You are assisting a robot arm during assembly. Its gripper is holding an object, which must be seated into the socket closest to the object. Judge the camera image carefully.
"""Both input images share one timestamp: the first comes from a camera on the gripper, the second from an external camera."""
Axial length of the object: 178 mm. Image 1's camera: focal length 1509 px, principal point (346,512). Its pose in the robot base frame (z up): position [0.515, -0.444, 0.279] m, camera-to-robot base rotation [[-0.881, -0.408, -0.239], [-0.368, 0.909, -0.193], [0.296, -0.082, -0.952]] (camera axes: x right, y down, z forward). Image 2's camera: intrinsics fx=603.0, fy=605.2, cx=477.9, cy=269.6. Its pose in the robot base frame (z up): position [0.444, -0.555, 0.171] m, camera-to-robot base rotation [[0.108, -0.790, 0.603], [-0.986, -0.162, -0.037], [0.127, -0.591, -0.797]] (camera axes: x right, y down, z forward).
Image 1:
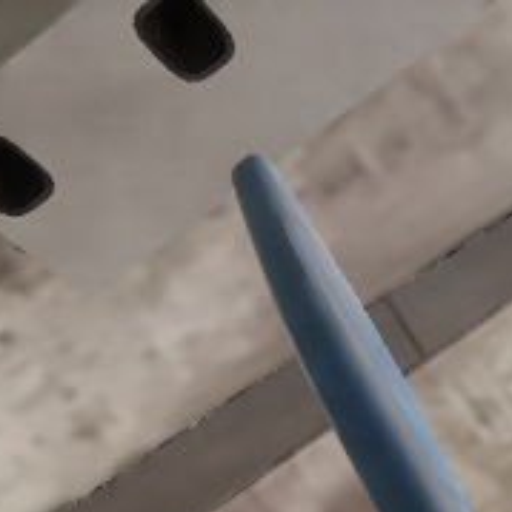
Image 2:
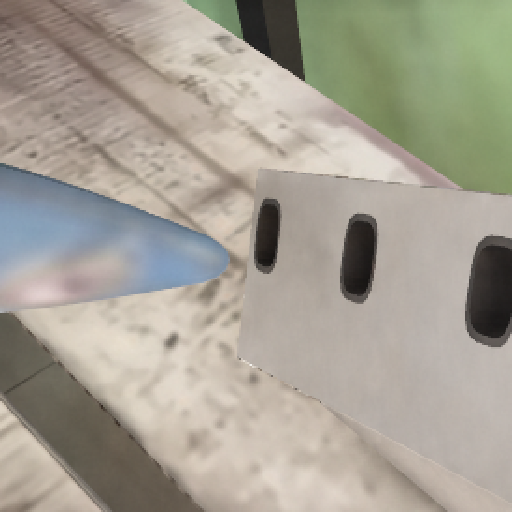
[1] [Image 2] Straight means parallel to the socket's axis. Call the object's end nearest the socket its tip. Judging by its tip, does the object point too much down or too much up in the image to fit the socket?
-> down

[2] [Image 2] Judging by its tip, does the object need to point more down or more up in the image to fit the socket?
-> up

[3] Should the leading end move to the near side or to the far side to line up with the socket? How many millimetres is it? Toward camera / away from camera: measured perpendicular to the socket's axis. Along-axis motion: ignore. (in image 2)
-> 0 mm

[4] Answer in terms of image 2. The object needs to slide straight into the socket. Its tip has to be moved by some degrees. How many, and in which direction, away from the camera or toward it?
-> 2 degrees, toward the camera.

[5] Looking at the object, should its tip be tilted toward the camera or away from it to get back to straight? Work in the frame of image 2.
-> toward

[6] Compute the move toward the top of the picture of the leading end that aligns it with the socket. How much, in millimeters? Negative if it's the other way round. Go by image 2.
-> +2

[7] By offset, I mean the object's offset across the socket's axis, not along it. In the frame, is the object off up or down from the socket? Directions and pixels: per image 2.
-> down
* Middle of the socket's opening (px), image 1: (185,35)
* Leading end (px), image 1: (248,162)
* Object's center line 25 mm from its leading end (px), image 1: (311,287)
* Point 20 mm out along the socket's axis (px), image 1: (230,128)
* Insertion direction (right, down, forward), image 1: [-0.35, -0.78, 0.52]
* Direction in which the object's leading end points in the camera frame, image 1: [-0.34, -0.75, 0.57]
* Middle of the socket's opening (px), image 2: (358,258)
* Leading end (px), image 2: (227,260)
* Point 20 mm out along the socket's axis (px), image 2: (260,252)
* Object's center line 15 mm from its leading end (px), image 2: (124,250)
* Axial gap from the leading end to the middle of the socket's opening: 25 mm
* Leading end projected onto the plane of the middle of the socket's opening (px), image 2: (356,266)
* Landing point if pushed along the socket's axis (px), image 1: (190,43)

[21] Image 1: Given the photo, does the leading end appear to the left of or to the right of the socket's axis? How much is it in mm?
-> 0 mm

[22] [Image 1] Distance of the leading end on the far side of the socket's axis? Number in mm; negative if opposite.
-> +2
